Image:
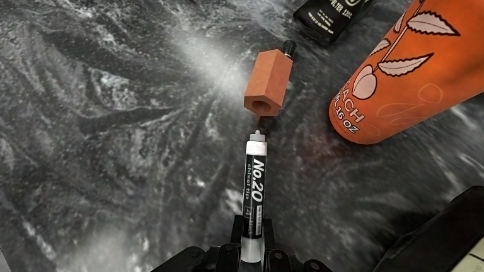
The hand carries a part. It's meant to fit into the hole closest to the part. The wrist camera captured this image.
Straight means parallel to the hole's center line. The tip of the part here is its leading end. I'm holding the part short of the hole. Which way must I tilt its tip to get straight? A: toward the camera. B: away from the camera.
B
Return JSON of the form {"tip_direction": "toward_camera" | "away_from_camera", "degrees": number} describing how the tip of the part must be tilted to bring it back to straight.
{"tip_direction": "away_from_camera", "degrees": 15}
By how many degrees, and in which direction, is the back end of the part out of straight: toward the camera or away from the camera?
15°, away from the camera
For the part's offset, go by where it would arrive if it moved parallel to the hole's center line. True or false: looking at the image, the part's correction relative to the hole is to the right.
False
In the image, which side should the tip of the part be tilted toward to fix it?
Right
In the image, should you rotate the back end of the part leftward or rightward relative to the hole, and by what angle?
Leftward, 13°
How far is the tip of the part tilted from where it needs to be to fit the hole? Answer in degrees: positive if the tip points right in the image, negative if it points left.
-13°
